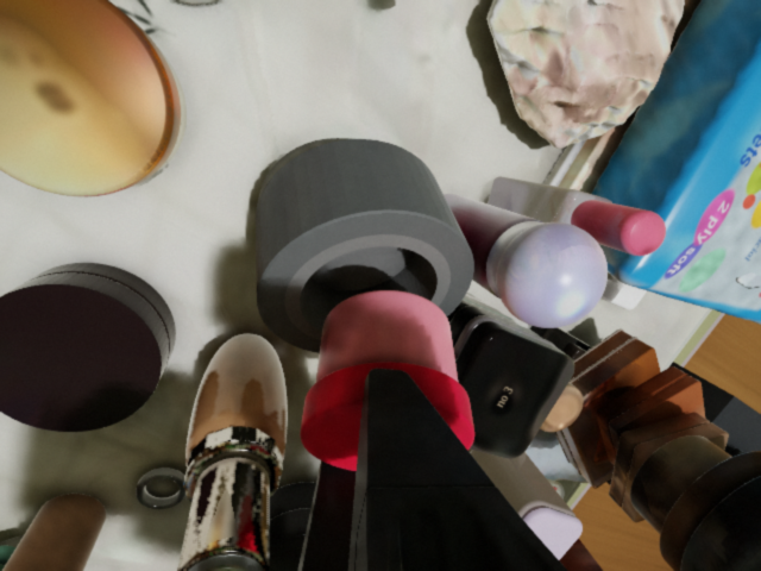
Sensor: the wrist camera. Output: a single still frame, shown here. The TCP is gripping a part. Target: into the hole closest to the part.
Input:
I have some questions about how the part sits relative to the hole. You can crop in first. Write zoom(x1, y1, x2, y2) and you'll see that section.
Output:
zoom(210, 120, 520, 430)
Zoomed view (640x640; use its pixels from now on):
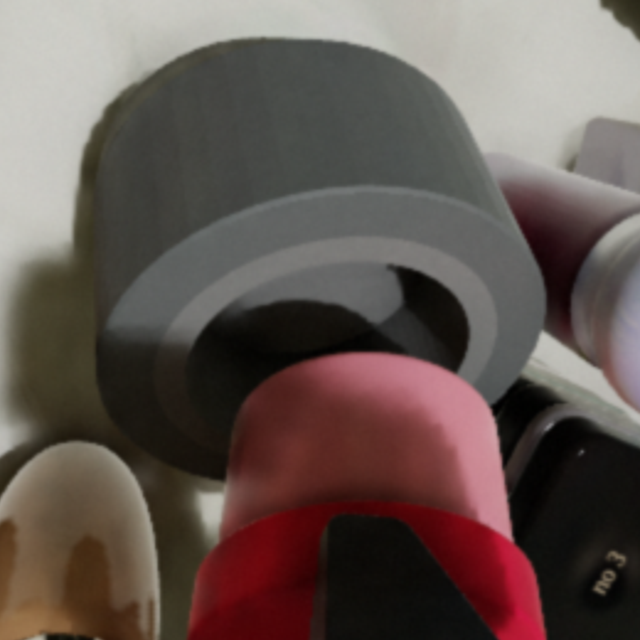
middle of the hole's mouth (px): (330, 366)
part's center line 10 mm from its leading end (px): (364, 482)
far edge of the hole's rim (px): (350, 441)
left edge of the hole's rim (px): (190, 402)
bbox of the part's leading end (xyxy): [233, 347, 494, 510]
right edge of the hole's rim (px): (469, 330)
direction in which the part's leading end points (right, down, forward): [0.01, -0.72, 0.70]
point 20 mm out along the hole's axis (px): (353, 457)
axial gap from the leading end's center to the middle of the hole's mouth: 9.7 mm
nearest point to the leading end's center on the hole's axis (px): (341, 408)
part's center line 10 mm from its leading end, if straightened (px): (376, 483)
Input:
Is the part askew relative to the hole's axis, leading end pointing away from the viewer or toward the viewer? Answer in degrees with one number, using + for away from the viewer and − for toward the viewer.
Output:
6
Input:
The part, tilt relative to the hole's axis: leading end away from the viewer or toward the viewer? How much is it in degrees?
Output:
6° away
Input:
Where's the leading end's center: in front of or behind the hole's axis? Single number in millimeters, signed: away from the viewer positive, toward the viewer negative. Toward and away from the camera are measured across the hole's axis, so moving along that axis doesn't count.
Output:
11.4
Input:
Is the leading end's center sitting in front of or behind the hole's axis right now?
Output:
behind
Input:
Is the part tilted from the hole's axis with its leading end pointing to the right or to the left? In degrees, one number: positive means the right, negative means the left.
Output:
11
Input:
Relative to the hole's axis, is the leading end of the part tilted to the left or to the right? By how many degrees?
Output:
11° right
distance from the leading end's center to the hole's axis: 11.8 mm
